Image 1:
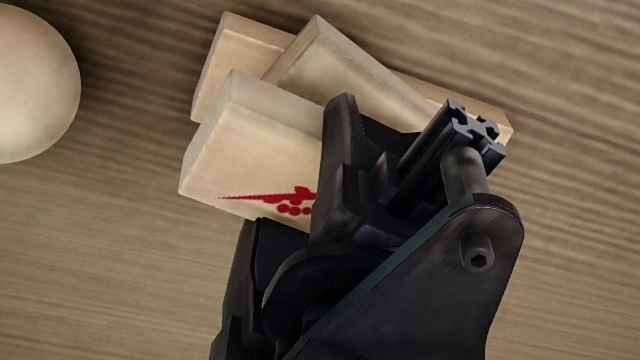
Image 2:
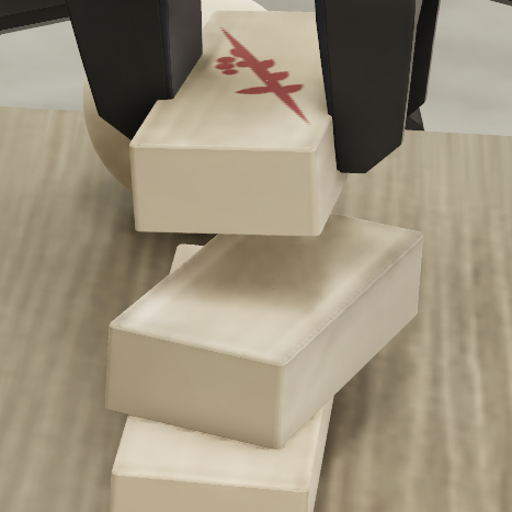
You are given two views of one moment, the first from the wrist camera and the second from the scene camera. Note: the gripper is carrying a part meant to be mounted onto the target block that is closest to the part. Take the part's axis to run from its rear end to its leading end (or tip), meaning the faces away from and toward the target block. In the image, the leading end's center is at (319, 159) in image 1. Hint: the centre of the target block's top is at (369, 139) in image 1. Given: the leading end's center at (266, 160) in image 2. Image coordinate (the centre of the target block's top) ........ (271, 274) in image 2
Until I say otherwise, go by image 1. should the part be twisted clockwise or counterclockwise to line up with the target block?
clockwise

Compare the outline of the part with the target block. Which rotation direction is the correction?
Clockwise

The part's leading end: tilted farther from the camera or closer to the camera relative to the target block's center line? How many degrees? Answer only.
closer, 6 degrees

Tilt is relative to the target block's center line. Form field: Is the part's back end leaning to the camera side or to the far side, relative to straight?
The back end leans 6° to the far side.

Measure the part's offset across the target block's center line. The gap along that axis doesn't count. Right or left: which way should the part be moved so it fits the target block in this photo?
right

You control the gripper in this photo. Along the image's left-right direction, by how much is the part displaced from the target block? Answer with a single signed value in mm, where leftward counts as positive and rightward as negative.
+13.8 mm

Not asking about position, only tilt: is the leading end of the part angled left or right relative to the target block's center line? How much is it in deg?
right, 3 degrees

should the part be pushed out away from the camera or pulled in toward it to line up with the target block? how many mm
pushed out away from the camera, 5.3 mm

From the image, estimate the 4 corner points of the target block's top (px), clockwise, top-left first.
(319, 32), (485, 160), (411, 228), (246, 117)

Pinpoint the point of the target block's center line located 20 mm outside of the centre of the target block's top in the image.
(379, 180)

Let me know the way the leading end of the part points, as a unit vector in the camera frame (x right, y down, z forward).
[-0.04, -0.64, 0.77]

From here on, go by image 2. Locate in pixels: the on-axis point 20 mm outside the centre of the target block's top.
(279, 157)

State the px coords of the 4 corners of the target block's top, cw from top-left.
(103, 321), (259, 195), (427, 231), (285, 363)

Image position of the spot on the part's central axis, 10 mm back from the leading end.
(263, 102)

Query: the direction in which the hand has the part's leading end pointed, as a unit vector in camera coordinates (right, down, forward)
[0.03, 0.93, 0.38]

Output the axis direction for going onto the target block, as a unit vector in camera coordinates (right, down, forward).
[-0.09, 0.93, 0.36]

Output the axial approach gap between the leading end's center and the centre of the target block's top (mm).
13.5 mm

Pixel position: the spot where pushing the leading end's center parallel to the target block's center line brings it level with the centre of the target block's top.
(261, 238)

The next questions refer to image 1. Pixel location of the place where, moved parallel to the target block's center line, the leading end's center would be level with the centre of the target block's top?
(315, 132)

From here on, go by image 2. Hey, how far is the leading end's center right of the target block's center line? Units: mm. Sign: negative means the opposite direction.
-2.0

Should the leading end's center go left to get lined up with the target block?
no
